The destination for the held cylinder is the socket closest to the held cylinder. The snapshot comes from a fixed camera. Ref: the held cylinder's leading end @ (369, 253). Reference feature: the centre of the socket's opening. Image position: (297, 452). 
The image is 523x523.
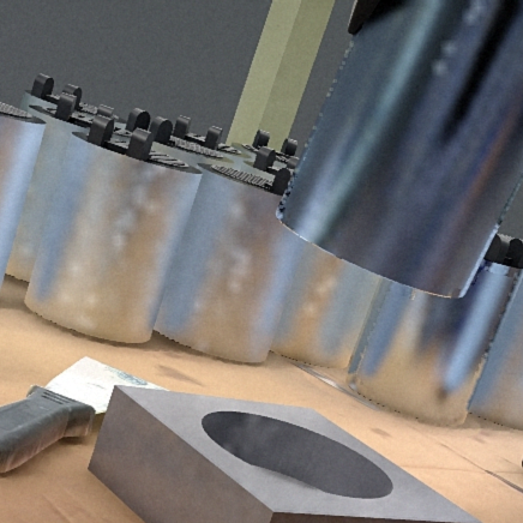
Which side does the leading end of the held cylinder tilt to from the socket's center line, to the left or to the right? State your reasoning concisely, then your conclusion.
Leading end at (369, 253)
50 mm back along its center line: (424, 136)
If it were straight, that would be at (414, 132)
The difference has a component of 10.0 px to the right
At about 2.56 px/mm, that's 10.0 / 2.56 = 3.9 mm
Its top leans asin(3.9 / 50) = 4° that way, so its leading end points to the left
So: left
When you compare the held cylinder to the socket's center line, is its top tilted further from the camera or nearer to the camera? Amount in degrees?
nearer, 2°
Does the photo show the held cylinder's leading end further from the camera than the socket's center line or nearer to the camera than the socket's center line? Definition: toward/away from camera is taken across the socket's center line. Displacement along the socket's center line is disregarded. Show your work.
Leading end at (369, 253), socket at (297, 452)
Gap along the axis ≈ 85.6 mm
Pushed straight in, it lands at (297, 442)
Its miss has a component of 9.7 px further from the camera
Scale that way ≈ 0.64 px/mm
Offset = 9.7 / 0.64 = 15.2 mm
So: further
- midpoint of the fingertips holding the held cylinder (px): (451, 64)
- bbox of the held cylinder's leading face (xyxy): [275, 210, 464, 298]
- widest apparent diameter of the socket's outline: 203 px
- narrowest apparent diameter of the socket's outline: 55 px
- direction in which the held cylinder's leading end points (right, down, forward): [-0.35, 0.86, 0.37]
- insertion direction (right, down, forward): [-0.29, 0.90, 0.33]
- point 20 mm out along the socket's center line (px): (313, 409)
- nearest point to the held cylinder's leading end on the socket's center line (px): (370, 258)
